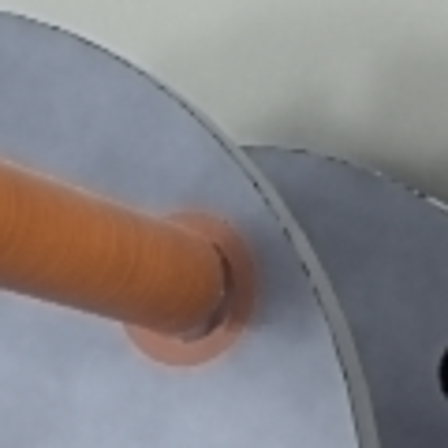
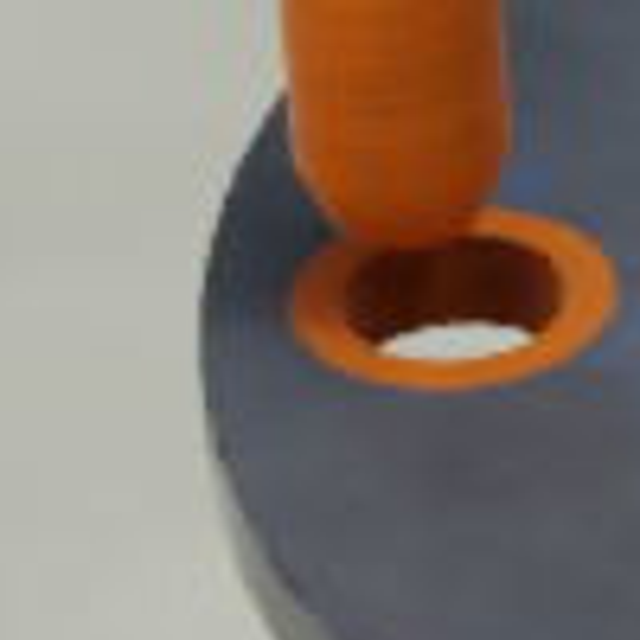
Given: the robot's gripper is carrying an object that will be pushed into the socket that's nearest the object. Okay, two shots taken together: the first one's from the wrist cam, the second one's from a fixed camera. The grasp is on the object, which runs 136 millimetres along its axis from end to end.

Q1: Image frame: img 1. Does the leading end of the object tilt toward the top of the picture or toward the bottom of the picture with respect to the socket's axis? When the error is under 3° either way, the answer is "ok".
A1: ok

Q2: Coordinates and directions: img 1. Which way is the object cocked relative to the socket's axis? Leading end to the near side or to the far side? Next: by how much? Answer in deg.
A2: 0°

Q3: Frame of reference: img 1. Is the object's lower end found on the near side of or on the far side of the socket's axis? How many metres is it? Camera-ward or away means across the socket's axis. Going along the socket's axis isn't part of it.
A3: near side, 0.0028 m

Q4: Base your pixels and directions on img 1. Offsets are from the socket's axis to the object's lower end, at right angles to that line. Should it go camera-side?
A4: No.
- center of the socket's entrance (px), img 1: (184, 288)
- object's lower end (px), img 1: (189, 285)
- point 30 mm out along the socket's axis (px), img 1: (59, 252)
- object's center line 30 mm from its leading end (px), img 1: (62, 244)
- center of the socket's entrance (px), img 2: (453, 297)
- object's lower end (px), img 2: (408, 207)
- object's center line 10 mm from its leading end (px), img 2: (394, 52)
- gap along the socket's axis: 0.0047 m
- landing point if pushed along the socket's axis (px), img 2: (414, 280)
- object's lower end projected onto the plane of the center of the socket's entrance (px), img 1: (207, 290)
